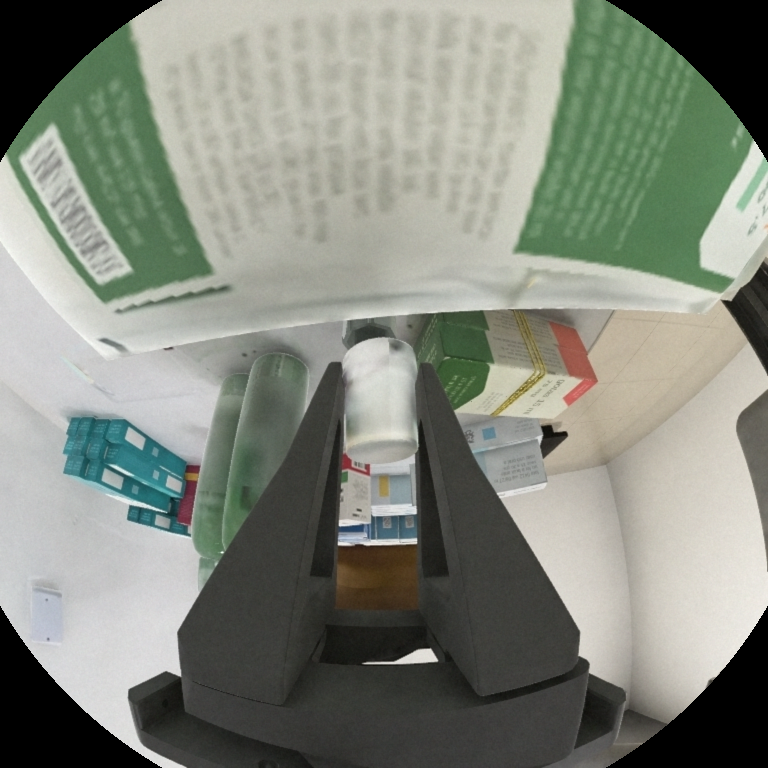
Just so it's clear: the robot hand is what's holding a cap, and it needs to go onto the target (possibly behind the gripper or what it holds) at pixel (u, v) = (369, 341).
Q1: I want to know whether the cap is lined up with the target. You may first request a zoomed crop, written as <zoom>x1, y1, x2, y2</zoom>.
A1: <zoom>290, 300, 480, 490</zoom>
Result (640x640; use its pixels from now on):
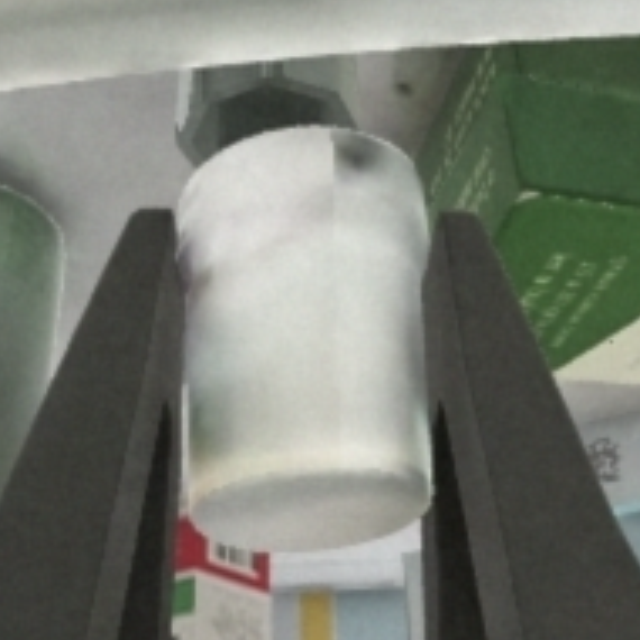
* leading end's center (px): [298, 201]
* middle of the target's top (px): [268, 141]
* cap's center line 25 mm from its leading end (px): [306, 460]
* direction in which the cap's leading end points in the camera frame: [-0.03, -0.83, 0.56]
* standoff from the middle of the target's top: 7.1 mm
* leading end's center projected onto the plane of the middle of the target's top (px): [297, 141]
